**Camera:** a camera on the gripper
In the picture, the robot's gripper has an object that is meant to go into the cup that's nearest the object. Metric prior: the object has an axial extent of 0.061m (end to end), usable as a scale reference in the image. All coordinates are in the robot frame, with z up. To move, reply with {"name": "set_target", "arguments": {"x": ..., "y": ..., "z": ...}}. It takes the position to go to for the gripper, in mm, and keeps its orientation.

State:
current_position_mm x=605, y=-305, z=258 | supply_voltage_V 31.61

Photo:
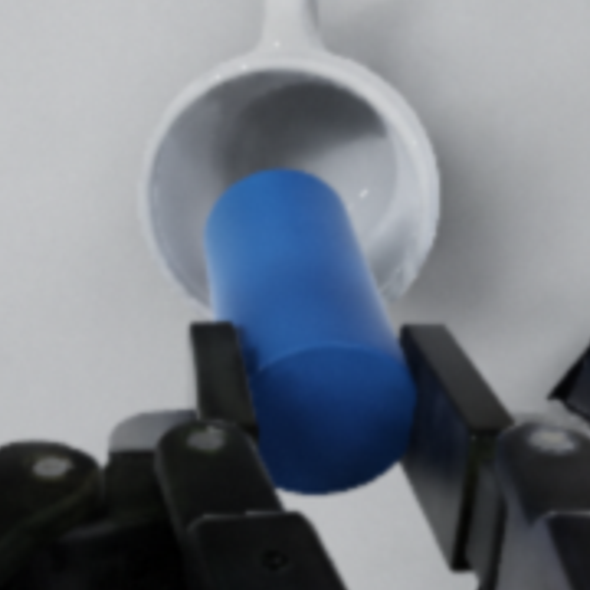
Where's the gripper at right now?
x=605, y=-305, z=258
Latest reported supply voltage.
31.61 V
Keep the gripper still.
{"name": "set_target", "arguments": {"x": 605, "y": -305, "z": 258}}
